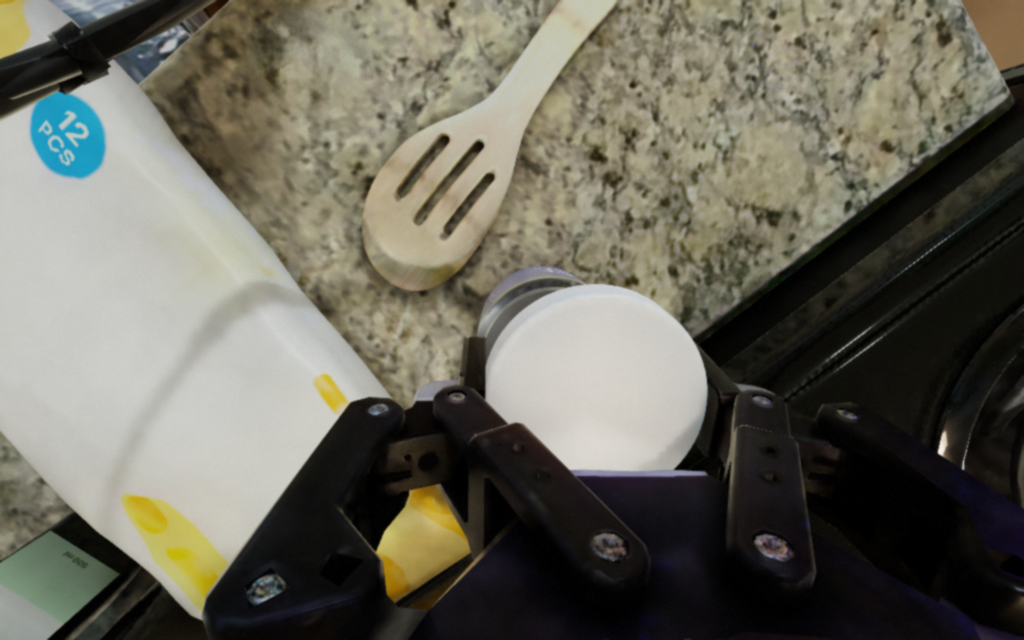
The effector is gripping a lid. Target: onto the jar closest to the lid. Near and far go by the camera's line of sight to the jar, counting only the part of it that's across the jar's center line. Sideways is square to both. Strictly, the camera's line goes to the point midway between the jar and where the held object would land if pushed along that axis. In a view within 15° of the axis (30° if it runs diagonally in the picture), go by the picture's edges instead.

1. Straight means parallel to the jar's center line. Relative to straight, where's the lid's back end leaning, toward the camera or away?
It's leaning away from the camera.
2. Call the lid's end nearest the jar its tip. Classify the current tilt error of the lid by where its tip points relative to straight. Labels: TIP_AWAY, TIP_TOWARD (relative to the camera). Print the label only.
TIP_TOWARD
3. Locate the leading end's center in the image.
(589, 390)
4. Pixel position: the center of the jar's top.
(556, 366)
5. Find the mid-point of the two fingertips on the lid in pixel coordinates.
(575, 358)
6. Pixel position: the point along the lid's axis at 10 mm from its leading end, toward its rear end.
(597, 404)
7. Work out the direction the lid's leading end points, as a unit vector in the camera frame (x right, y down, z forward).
[-0.06, -0.26, 0.96]
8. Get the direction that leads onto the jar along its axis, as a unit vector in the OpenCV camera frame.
[-0.04, -0.18, 0.98]
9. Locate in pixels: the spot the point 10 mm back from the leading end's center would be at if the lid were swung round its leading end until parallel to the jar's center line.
(596, 401)
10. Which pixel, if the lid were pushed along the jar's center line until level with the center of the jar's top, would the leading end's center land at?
(570, 359)
